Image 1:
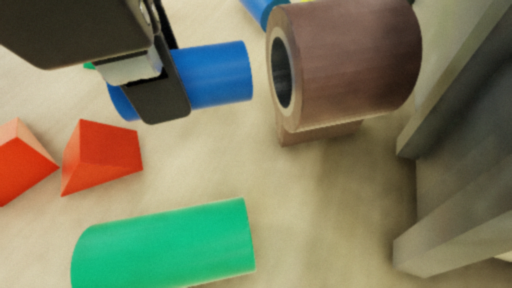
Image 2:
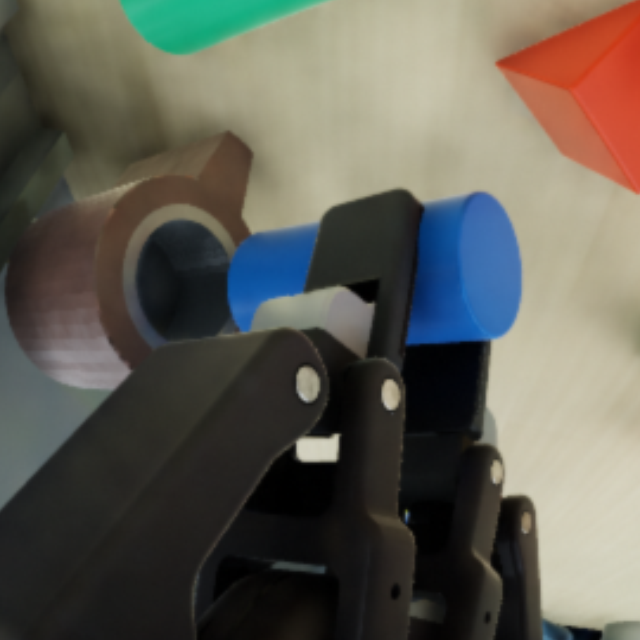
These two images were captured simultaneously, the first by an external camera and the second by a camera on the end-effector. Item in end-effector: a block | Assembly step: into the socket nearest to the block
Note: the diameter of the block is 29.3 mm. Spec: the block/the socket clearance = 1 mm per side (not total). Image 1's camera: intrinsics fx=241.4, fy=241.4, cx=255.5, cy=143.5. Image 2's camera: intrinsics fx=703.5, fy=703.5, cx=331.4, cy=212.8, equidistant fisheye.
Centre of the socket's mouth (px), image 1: [280, 74]
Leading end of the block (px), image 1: [246, 71]
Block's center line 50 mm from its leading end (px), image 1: [143, 87]
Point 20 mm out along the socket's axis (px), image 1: [236, 81]
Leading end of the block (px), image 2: [269, 290]
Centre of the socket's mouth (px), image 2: [187, 282]
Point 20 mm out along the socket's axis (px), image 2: [245, 275]
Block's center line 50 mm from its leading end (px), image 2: [447, 269]
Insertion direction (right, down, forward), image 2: [-0.78, 0.15, 0.61]
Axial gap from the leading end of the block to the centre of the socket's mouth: 12.7 mm
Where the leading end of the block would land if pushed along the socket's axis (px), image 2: [234, 294]
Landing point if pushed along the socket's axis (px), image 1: [271, 67]
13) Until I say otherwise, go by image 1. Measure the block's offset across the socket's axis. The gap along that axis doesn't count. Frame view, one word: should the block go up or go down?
down
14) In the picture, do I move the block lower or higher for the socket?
Move it lower in the picture.
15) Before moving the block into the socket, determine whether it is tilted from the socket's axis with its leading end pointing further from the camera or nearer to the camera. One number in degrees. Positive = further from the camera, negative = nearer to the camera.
0
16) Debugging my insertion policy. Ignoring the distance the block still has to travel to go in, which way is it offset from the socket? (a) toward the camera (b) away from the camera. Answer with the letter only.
b
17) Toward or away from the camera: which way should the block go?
Toward the camera
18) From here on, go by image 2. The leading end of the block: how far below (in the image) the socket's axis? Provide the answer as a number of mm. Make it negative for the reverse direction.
+4.3
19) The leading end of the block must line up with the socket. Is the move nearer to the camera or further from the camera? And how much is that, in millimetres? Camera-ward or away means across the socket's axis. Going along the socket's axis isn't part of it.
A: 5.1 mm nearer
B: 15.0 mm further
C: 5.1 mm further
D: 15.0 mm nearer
D
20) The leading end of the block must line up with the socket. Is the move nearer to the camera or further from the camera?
Nearer
